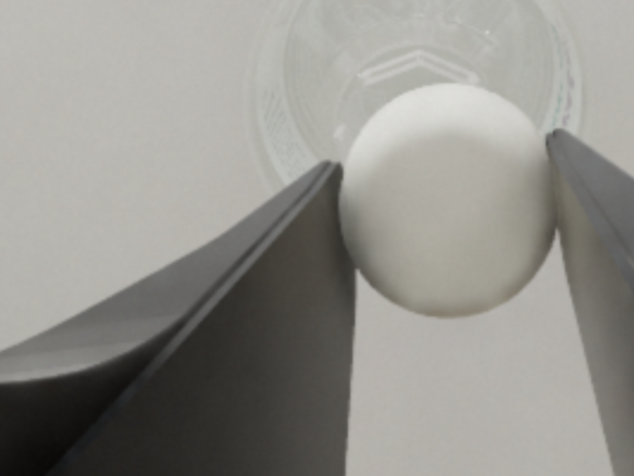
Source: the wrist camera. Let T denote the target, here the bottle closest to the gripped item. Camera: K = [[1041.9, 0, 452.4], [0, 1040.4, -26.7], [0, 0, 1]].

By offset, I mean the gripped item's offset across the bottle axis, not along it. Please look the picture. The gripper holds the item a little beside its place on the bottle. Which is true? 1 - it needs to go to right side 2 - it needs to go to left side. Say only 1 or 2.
2
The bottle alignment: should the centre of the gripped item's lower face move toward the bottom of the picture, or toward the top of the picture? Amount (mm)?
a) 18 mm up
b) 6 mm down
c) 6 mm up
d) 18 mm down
c
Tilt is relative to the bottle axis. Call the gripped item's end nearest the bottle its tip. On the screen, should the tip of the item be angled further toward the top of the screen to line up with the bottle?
No
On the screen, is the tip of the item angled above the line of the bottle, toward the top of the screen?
Yes
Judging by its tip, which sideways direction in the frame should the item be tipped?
Left
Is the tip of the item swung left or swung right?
It's swung right.
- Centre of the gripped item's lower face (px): [449, 187]
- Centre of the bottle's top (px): [418, 139]
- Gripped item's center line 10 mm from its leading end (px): [448, 211]
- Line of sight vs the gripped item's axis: 18 degrees
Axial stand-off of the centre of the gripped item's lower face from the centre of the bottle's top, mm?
Can't tell exactly from nearly end-on: roughly 0 to 6 mm. A look from the side would help.
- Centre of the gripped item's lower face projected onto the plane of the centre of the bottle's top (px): [449, 181]
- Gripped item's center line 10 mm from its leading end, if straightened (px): [451, 204]
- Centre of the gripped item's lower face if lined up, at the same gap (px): [418, 143]
